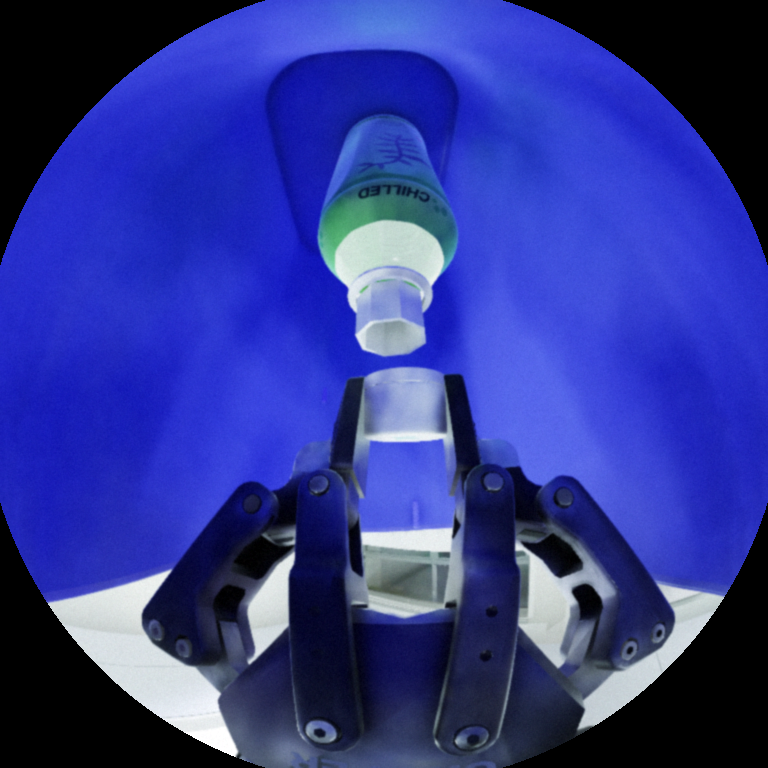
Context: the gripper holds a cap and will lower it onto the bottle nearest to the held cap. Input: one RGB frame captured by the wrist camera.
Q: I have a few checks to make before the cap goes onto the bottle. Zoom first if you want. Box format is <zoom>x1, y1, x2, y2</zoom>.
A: <zoom>280, 290, 490, 500</zoom>
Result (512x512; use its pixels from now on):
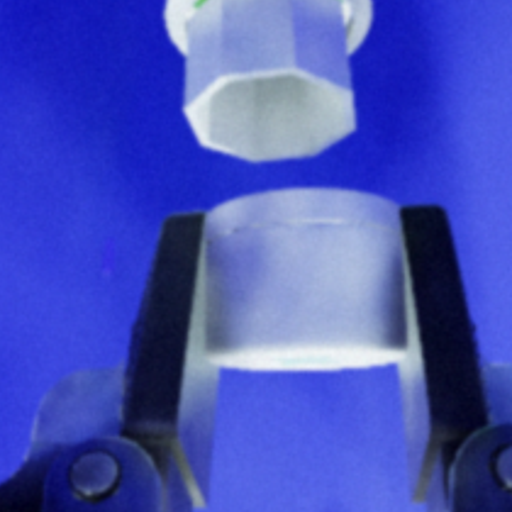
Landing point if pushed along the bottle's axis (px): (301, 156)
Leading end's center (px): (304, 220)

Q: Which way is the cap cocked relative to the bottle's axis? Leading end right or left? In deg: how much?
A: Right, 1°

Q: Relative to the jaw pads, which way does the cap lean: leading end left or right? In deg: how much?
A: 0°

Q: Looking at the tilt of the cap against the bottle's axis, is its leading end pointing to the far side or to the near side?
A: Near side

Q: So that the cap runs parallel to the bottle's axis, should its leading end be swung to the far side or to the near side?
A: Far side
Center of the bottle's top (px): (272, 119)
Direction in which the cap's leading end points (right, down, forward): [-0.01, -0.95, 0.30]

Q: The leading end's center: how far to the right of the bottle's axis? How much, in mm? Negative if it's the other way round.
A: 4.0

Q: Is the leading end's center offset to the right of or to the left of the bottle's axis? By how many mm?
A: Right, 4.0 mm

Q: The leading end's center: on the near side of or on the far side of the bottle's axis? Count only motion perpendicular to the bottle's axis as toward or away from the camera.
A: Far side

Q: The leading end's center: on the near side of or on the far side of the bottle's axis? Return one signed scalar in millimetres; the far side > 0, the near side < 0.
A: 10.8
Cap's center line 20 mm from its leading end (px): (308, 356)
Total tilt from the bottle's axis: 6°
